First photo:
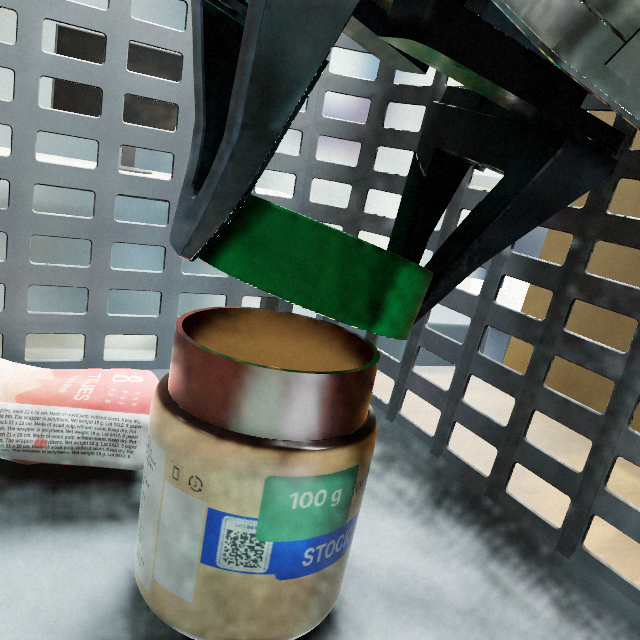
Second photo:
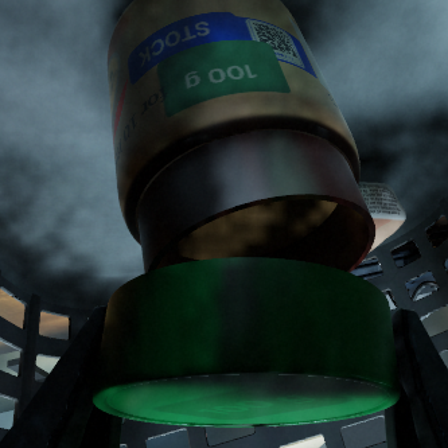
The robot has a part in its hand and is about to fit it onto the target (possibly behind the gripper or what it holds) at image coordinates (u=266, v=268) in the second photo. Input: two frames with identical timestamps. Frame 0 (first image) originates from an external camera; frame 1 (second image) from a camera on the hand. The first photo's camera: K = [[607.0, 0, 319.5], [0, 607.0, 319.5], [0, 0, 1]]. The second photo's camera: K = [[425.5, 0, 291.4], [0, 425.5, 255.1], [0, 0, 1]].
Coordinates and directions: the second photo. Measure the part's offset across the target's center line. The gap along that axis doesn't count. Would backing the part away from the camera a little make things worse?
Yes
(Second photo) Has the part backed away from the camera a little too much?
Yes
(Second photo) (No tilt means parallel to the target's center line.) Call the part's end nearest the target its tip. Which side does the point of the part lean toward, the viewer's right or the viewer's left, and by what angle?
The viewer's right, 14°
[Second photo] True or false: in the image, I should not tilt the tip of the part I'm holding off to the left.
False
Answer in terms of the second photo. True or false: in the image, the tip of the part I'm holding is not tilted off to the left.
True
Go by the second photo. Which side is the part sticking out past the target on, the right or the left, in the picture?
left
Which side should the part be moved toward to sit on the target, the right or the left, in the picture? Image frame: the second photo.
right
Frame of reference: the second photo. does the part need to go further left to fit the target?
no
